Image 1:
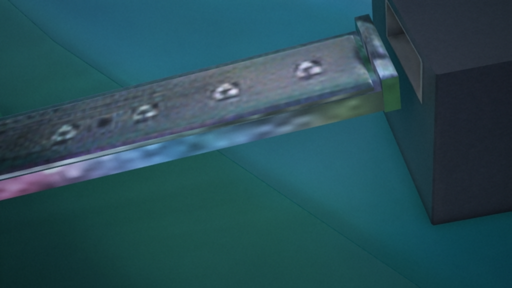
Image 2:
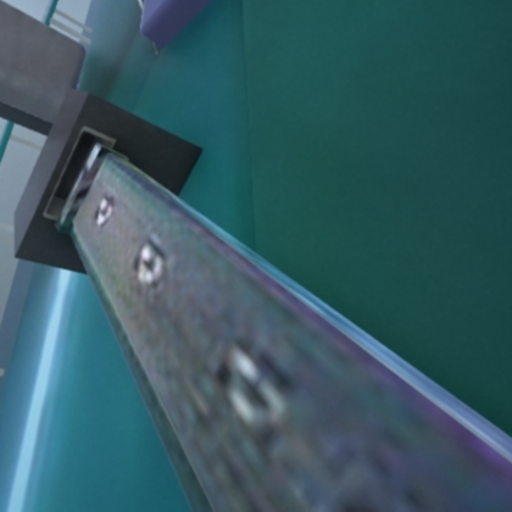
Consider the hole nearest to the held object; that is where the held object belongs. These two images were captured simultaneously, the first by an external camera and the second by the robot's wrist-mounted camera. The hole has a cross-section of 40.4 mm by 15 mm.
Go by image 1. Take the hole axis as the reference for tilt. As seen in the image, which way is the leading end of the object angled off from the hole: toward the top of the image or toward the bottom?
top
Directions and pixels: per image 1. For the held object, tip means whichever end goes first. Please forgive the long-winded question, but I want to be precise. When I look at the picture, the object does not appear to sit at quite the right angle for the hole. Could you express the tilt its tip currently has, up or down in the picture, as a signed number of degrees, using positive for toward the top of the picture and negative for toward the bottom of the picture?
+3°
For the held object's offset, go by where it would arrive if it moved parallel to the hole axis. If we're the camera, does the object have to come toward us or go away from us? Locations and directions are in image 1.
toward us
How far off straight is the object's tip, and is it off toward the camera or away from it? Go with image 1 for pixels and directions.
2°, toward the camera
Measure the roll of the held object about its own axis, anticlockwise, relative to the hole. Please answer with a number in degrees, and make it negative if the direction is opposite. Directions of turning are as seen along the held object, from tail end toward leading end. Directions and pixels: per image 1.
-2
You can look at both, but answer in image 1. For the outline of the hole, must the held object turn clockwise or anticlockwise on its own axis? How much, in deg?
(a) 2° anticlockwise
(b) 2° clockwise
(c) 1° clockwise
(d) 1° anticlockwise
a
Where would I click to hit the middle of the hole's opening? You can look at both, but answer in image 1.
(402, 47)
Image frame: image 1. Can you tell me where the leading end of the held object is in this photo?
(384, 58)
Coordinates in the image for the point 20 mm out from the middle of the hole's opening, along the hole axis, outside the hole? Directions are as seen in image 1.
(344, 58)
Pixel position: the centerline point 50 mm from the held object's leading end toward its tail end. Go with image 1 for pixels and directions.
(244, 91)
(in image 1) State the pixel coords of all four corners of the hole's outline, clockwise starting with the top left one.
(386, 0), (420, 60), (420, 99), (387, 37)
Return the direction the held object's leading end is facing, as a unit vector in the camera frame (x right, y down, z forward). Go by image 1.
[0.97, -0.23, -0.08]
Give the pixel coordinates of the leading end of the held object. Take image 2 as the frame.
(88, 189)
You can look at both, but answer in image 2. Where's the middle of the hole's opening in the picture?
(79, 178)
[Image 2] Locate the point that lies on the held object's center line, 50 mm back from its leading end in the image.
(144, 265)
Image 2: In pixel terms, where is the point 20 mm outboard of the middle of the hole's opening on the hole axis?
(90, 196)
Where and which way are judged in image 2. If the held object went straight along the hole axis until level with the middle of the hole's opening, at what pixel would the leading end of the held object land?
(85, 184)
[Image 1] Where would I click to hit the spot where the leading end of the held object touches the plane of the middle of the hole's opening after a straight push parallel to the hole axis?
(401, 54)
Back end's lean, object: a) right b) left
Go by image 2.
a
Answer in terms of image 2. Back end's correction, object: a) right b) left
b
